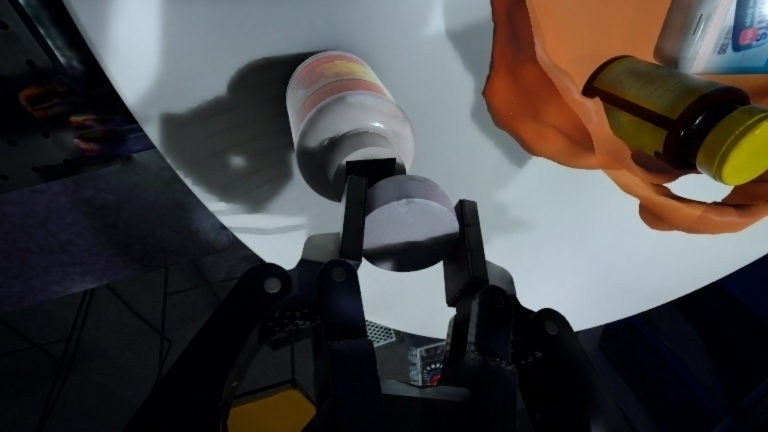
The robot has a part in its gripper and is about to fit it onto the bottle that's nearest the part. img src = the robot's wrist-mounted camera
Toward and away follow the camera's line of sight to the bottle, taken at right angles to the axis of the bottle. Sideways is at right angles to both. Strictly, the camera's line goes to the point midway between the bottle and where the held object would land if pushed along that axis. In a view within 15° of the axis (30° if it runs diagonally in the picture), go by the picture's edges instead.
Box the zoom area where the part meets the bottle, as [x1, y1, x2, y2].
[280, 90, 480, 290]
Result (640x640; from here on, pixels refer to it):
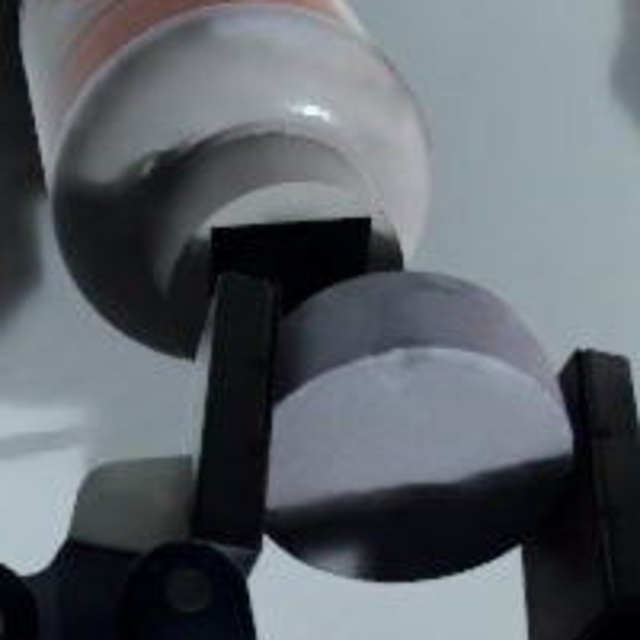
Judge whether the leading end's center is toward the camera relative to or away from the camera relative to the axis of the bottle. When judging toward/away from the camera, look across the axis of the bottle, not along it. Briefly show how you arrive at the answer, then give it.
Leading end at [396, 385], bottle at [288, 291]
Gap along the axis ≈ 14.2 mm
Pushed straight on, it lands at [365, 324]
Its miss has a component of 62.1 px away from the camera
Scale that way ≈ 5.96 px/mm
Offset = 62.1 / 5.96 = 10.4 mm
So: Away
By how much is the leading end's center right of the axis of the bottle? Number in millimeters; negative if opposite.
+7.4
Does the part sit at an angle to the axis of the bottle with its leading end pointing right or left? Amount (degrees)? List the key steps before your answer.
Leading end at [396, 385]
10 mm back along its center line: [403, 440]
If it were straight, that would be at [421, 434]
The difference has a component of 18.2 px left
At about 8.22 px/mm, that's 18.2 / 8.22 = 2.2 mm
Its tail end leans asin(2.2 / 10) = 13° that way, so its leading end points right
So: 13 degrees right
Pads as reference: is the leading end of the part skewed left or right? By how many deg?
2 degrees left
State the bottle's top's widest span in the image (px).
245
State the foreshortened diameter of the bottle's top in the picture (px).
199
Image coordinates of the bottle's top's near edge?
[240, 195]
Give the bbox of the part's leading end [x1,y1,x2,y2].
[255, 271, 538, 483]
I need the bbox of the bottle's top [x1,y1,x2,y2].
[167, 181, 404, 389]
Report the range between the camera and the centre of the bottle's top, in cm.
16.0 cm
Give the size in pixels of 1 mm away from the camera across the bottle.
6.2
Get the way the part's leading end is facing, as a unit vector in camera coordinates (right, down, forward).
[-0.05, -0.67, 0.74]
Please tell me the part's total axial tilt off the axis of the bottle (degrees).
13
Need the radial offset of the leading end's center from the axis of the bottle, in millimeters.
12.8
